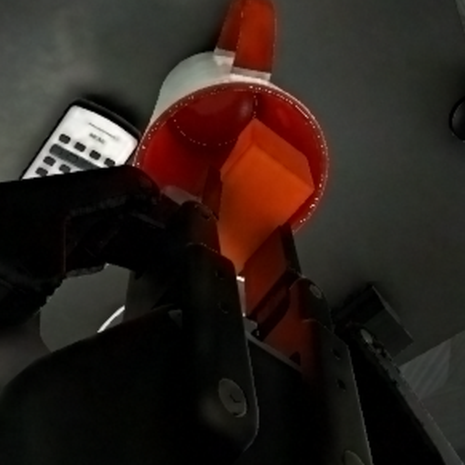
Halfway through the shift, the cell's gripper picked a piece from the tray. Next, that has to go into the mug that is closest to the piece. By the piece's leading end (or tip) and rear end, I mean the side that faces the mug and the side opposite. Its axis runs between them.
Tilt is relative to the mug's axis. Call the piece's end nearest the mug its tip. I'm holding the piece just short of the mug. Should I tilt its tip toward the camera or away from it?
Toward the camera.

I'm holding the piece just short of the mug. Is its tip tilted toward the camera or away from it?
Away from the camera.

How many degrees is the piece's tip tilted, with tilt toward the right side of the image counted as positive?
11°

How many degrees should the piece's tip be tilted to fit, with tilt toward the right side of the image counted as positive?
-11°

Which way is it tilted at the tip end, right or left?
right
